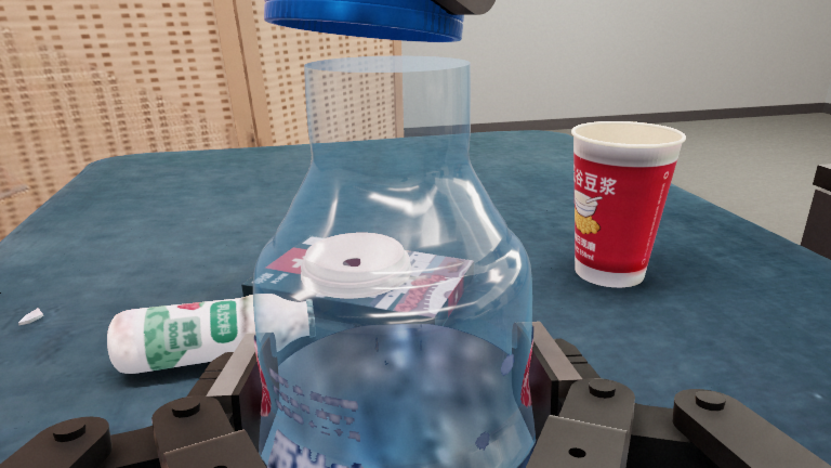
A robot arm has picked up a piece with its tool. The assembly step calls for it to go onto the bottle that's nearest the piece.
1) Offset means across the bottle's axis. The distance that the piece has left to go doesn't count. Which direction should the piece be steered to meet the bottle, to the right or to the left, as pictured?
It should be steered to the right.

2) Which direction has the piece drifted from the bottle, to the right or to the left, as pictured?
It has drifted to the left.

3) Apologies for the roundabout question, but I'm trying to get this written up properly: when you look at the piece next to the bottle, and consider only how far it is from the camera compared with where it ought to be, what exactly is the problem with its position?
It's too far from the camera

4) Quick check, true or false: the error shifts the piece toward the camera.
False

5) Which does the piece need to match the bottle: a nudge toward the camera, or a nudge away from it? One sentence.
It needs a nudge toward the camera.

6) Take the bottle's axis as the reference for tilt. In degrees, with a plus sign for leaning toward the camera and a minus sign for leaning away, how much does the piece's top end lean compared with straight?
-7°

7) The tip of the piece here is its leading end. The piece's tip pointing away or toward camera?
toward

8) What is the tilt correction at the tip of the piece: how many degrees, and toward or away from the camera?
7° away from the camera

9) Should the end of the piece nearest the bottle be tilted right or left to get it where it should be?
right
